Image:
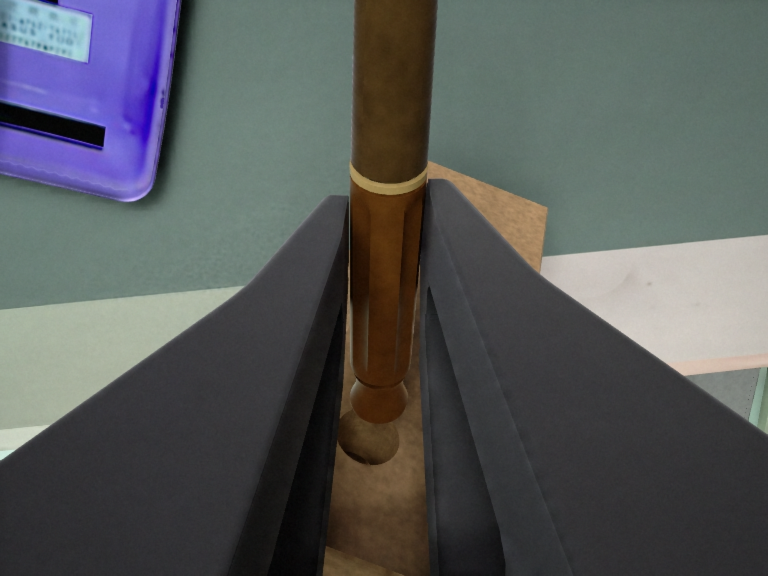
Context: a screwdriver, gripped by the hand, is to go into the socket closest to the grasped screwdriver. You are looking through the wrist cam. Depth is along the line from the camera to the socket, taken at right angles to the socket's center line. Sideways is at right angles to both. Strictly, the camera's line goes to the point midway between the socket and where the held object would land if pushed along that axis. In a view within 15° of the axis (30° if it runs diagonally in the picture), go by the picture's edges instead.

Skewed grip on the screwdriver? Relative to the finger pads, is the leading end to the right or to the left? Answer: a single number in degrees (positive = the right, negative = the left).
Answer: 0

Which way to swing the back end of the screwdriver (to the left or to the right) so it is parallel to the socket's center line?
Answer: Right

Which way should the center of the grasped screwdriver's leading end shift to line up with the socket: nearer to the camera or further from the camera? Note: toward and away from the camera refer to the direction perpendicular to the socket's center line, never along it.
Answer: Nearer

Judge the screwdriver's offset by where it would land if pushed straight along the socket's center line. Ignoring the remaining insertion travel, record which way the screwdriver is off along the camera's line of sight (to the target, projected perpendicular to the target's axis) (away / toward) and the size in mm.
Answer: Away, 3.0 mm

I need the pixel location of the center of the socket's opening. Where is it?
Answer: [368, 435]

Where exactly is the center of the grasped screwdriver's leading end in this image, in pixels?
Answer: [378, 401]

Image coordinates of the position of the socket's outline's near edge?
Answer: [355, 460]

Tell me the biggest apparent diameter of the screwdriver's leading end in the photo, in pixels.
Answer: 58

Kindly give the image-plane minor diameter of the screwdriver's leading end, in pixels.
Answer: 47

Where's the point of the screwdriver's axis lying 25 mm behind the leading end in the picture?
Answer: [383, 297]

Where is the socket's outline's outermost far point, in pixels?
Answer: [379, 411]

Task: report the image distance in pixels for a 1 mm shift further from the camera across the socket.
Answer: 4.9

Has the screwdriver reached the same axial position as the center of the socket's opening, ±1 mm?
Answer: No

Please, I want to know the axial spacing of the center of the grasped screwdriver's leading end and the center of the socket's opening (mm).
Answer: 5.7

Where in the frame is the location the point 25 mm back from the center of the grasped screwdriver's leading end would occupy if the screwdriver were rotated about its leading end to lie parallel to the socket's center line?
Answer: [426, 303]

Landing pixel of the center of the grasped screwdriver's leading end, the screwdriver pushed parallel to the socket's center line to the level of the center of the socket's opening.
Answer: [369, 420]
